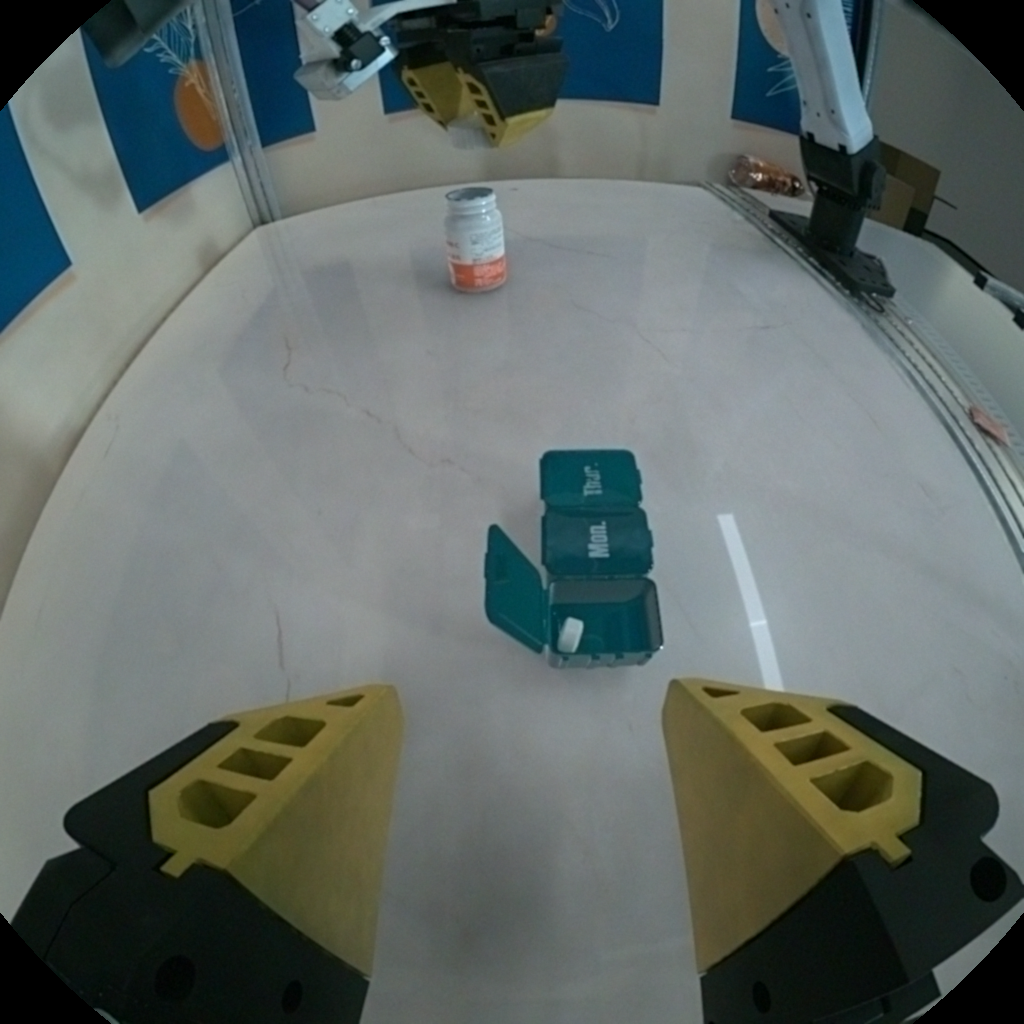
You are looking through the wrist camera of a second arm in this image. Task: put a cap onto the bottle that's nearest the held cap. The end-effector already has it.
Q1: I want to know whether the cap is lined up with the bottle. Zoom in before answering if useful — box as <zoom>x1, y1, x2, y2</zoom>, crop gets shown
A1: <zoom>420, 100, 570, 250</zoom>
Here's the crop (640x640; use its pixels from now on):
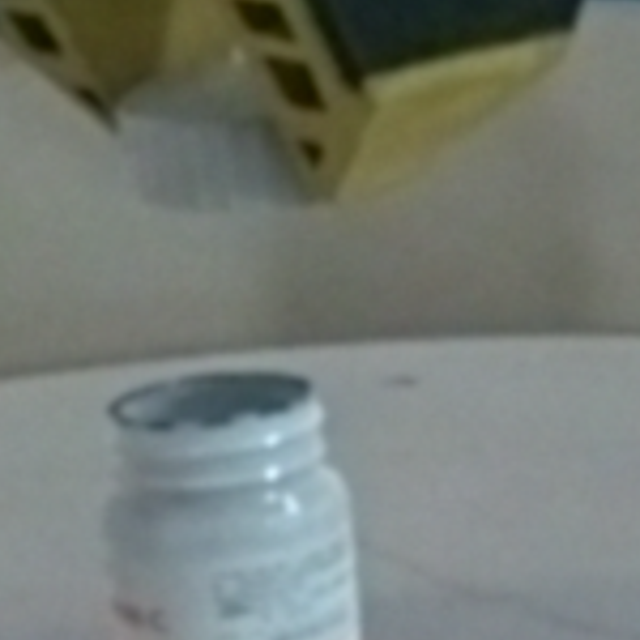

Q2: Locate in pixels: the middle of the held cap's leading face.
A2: x=265, y=174

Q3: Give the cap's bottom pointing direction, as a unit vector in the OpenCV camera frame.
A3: [0.03, 0.43, 0.90]

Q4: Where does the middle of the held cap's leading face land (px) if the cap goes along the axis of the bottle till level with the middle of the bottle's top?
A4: x=286, y=418

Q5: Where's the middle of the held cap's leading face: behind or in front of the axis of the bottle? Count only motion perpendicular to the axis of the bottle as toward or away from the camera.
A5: In front

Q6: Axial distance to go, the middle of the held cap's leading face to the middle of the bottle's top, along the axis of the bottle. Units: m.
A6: 0.043 m

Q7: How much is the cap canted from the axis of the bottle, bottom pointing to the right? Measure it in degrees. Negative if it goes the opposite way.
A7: 0

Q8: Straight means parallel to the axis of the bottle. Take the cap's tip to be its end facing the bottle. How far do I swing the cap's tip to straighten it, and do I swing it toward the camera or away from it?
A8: 9°, toward the camera

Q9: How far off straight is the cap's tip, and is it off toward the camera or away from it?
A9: 9°, away from the camera
